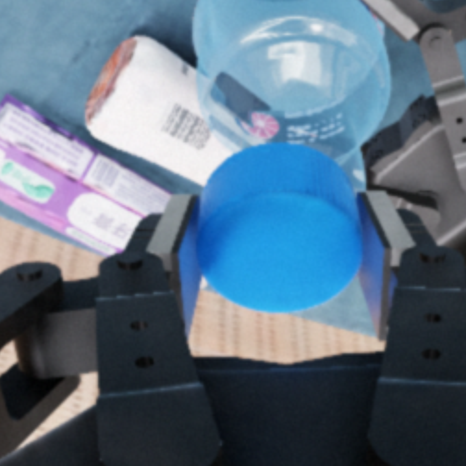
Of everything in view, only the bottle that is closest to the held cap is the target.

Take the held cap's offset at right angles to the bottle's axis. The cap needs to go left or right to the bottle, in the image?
Right

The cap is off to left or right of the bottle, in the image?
Left

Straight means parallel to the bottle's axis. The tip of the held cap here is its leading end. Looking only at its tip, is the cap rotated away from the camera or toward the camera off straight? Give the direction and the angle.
Away from the camera, 9°
